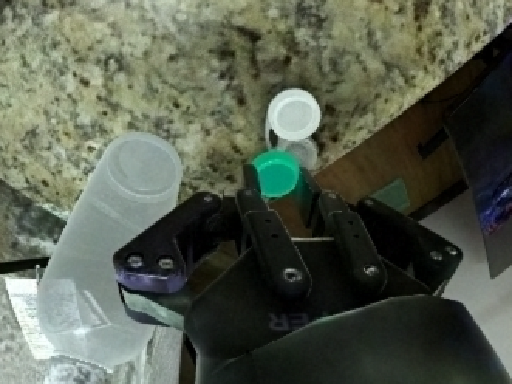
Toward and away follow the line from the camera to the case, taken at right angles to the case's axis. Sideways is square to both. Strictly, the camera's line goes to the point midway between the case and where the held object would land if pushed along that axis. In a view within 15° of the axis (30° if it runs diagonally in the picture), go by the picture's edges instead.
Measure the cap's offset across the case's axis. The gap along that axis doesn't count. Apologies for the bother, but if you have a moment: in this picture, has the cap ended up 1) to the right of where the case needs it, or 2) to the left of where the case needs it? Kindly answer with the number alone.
2
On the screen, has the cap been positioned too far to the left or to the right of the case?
It has been positioned too far to the left.
